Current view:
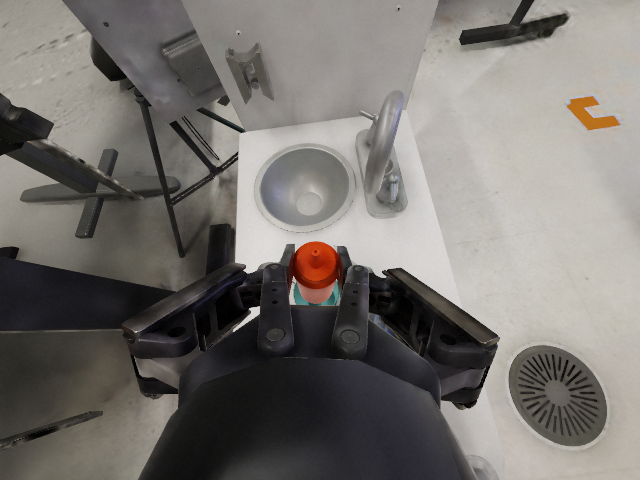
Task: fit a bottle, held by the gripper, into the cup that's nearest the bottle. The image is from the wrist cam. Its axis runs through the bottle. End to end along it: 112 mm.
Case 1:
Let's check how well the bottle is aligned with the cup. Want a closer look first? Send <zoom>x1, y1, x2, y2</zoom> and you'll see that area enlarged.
<zoom>260, 230, 360, 330</zoom>
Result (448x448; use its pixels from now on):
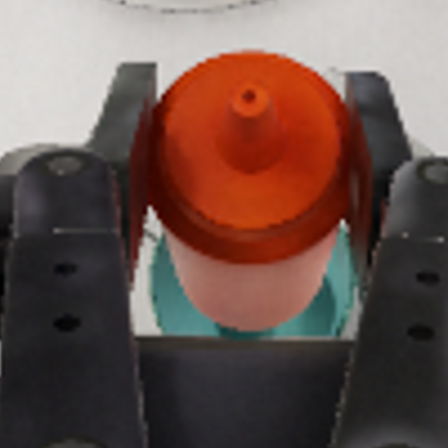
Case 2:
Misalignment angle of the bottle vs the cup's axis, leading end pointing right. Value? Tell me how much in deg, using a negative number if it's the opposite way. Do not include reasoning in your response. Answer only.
-6
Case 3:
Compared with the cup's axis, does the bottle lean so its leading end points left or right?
Left
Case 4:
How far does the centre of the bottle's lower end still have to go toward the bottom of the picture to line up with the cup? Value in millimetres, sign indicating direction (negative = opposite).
+4.8
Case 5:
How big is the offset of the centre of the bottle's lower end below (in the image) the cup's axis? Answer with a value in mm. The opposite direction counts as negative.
-4.8
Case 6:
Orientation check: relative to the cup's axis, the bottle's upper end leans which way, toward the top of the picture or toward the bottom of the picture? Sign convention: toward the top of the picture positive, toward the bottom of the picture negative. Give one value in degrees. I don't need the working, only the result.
+2
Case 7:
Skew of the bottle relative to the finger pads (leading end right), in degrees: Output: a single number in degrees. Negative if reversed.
+1
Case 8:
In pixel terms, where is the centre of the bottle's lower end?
[251, 253]
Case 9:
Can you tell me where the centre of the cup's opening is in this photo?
[251, 276]
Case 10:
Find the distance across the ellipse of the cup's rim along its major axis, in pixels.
203 px
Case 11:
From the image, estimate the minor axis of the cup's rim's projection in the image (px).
196 px
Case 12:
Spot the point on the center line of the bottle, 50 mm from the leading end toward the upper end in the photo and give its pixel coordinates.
[250, 203]
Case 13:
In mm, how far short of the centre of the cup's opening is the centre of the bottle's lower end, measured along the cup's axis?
Hard to tell when looking along the axis: probably 0 to 14 mm. A side view would help.
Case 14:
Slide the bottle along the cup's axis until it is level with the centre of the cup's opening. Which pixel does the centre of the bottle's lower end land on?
[252, 256]
